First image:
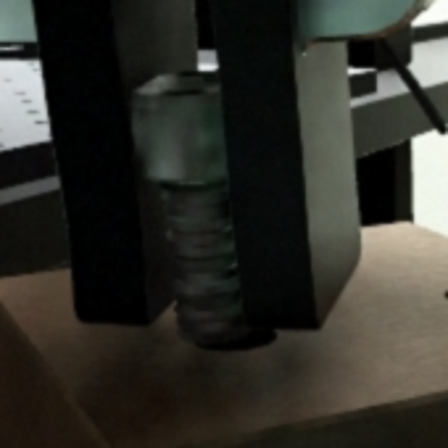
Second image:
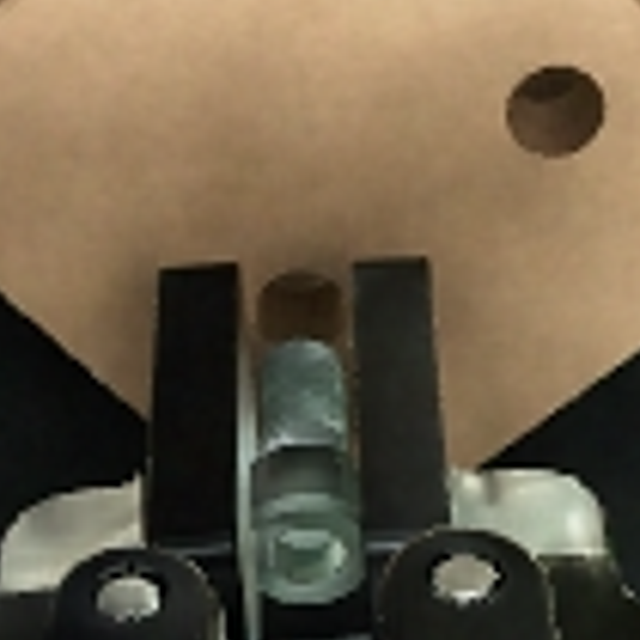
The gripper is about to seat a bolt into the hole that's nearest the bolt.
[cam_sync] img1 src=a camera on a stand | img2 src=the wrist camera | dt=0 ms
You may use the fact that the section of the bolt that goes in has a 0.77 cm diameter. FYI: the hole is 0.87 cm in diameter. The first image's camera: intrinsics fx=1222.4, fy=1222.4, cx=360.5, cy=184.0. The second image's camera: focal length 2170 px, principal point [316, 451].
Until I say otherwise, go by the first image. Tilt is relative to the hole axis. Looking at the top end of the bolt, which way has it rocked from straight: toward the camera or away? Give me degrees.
Toward the camera, 6°
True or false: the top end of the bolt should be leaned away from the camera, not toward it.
True
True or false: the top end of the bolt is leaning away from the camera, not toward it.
False
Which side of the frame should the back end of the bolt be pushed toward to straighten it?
Right
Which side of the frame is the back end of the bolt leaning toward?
Left
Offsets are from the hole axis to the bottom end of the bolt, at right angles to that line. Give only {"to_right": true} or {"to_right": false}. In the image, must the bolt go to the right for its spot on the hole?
{"to_right": true}
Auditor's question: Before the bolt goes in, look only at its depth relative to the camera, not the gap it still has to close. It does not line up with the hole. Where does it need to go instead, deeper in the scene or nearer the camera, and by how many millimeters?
Deeper in the scene, 4.5 mm
